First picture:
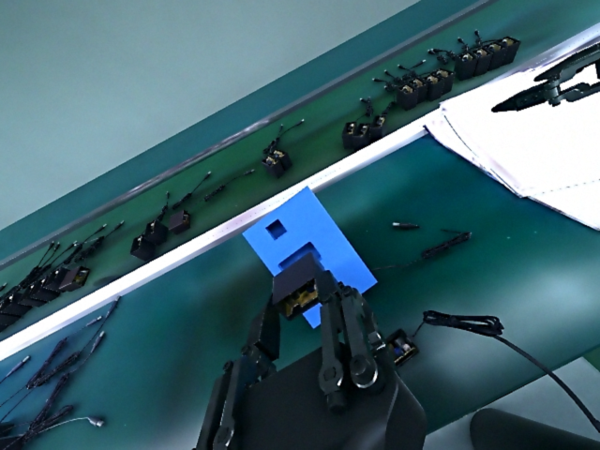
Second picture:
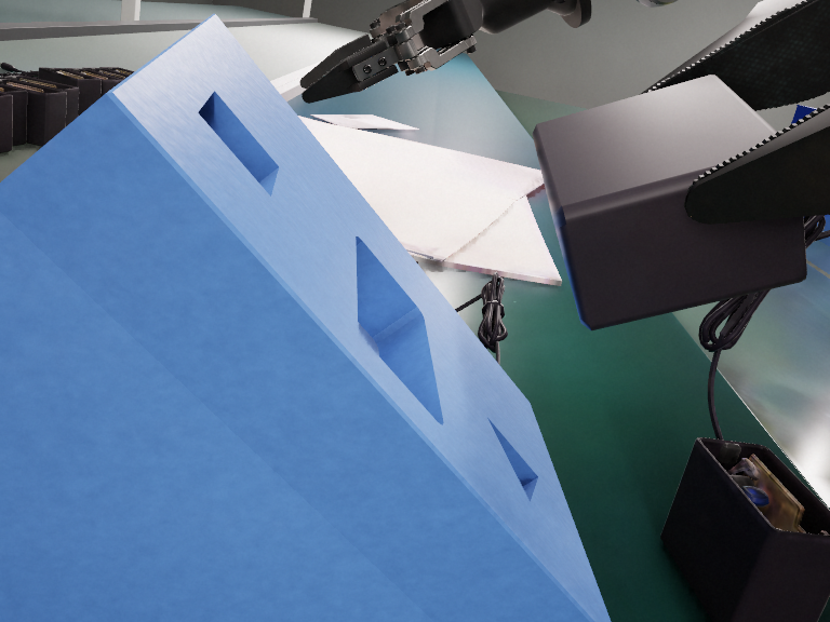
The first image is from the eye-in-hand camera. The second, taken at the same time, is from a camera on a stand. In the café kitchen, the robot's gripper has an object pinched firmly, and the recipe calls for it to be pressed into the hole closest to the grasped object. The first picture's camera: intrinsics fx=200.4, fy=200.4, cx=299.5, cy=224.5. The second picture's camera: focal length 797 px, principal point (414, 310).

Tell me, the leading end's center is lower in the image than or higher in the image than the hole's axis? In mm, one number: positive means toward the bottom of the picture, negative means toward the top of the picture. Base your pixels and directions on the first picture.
1.9
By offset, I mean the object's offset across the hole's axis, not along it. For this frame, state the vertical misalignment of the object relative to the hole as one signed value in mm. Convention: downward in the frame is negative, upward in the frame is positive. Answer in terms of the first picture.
-1.9 mm
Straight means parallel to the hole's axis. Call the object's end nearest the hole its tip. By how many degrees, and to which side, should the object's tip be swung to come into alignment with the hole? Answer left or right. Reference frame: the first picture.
5 degrees, right
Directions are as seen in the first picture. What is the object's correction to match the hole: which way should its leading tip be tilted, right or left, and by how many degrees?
Right, 5 degrees
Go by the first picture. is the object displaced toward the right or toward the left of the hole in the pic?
toward the left
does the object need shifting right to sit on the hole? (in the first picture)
yes
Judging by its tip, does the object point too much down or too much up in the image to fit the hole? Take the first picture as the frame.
up
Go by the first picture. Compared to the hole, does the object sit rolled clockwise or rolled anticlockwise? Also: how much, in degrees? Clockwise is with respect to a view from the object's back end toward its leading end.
1 deg anticlockwise
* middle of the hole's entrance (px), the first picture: (300, 261)
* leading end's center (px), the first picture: (298, 272)
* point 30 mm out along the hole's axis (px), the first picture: (300, 267)
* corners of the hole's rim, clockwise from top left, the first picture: (276, 265), (310, 240), (323, 258), (290, 282)
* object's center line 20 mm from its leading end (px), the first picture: (300, 284)
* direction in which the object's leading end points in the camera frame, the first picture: [-0.11, -0.37, 0.92]
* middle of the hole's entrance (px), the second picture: (396, 321)
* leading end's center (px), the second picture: (554, 220)
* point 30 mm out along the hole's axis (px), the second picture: (510, 243)
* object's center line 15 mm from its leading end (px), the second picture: (628, 201)
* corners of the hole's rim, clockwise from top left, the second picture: (355, 232), (423, 313), (445, 430), (358, 332)
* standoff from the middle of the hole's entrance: 40.2 mm
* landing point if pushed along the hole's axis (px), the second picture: (396, 328)
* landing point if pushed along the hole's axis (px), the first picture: (298, 263)
